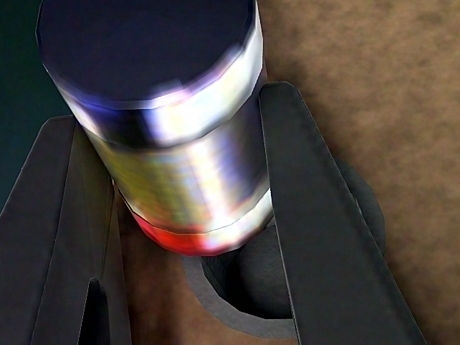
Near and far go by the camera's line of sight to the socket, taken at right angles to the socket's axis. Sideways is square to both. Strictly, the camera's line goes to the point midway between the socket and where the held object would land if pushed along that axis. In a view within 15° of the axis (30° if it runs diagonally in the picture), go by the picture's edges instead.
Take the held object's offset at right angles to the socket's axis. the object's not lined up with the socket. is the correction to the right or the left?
to the right

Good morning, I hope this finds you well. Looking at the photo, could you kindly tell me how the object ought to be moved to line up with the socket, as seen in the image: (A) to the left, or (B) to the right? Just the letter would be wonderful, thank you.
B

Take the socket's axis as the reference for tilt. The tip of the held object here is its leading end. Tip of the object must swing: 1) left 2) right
2

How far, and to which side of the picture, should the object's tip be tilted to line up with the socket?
4° to the right

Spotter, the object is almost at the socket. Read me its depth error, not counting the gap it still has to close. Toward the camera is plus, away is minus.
-9.4 mm
